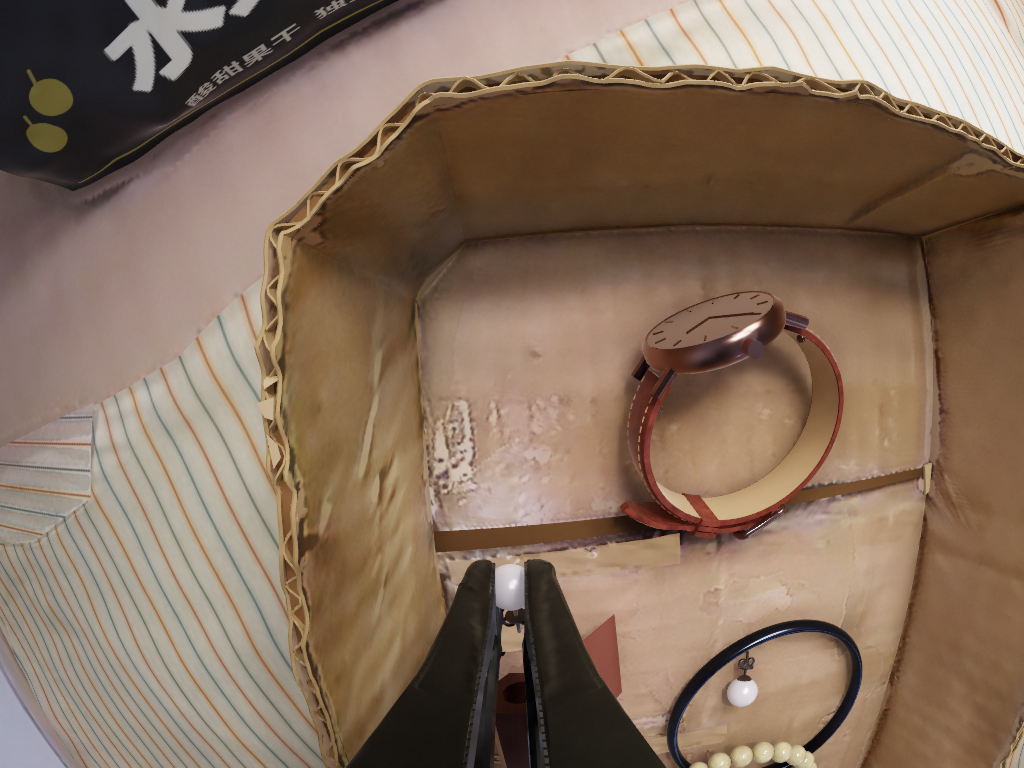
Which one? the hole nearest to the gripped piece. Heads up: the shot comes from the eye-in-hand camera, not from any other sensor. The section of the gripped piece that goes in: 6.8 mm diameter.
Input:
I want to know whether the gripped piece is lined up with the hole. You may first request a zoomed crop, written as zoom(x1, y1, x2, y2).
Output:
zoom(410, 540, 630, 760)
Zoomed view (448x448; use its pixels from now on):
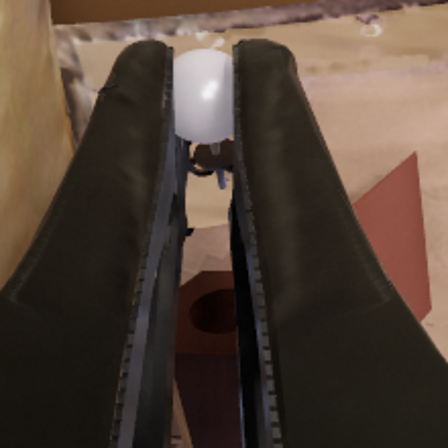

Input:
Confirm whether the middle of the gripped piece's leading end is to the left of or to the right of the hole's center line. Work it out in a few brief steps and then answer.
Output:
Leading end at (223, 188), hole at (224, 310)
Gap along the axis ≈ 15.4 mm
Pushed straight in, it lands at (244, 298)
Its miss has a component of 21.8 px to the right
Scale that way ≈ 9.09 px/mm
Offset = 21.8 / 9.09 = 2.4 mm
Answer: right

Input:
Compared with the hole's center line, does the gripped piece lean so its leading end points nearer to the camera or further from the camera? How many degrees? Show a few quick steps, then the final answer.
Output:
If it were straight, the gripped piece would be seen about 59° from end-on
It's seen about 44° from end-on
Its rear end leans 59 - 44 = 15° nearer to the camera, so its leading end points further from the camera
Answer: further, 15°

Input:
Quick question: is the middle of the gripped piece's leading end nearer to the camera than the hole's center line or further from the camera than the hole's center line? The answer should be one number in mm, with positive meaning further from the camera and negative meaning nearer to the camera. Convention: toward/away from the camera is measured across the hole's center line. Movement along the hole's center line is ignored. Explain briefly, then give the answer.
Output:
Leading end at (223, 188), hole at (224, 310)
Gap along the axis ≈ 15.4 mm
Pushed straight in, it lands at (244, 298)
Its miss has a component of 8.2 px further from the camera
Scale that way ≈ 5.27 px/mm
Offset = 8.2 / 5.27 = 1.6 mm
Answer: +1.6
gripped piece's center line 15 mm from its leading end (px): (202, 84)
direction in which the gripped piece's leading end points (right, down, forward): [0.14, 0.94, 0.32]
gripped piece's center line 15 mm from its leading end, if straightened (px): (200, 64)
